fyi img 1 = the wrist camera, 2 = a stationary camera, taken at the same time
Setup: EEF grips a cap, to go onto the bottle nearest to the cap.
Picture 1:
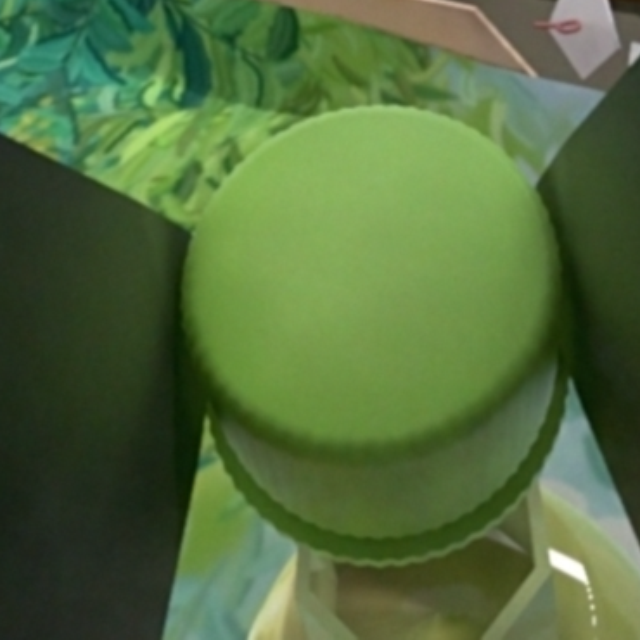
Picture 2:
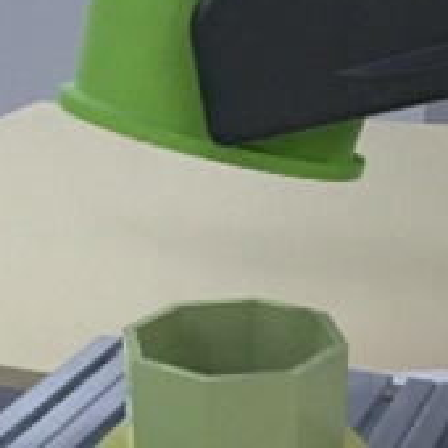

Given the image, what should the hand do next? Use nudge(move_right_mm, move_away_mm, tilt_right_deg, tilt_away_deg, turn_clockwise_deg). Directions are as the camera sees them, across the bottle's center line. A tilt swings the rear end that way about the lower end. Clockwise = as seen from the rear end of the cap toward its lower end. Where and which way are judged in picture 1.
nudge(-0.1, -2.7, -1, 16, 0)
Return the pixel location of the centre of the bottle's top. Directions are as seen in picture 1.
(421, 531)
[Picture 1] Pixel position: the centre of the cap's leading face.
(388, 361)
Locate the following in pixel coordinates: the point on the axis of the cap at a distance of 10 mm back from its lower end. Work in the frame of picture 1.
(379, 312)
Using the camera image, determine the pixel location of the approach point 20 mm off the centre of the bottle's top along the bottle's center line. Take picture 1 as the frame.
(395, 405)
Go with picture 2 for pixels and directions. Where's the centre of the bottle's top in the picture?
(232, 335)
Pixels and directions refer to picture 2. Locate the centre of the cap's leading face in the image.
(209, 137)
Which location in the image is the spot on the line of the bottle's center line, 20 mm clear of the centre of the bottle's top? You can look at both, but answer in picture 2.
(233, 160)
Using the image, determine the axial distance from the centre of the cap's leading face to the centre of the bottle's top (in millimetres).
23
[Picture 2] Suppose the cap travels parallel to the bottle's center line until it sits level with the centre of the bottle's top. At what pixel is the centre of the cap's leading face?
(210, 338)
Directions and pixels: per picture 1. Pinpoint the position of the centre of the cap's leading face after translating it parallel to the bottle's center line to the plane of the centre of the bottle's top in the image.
(417, 505)
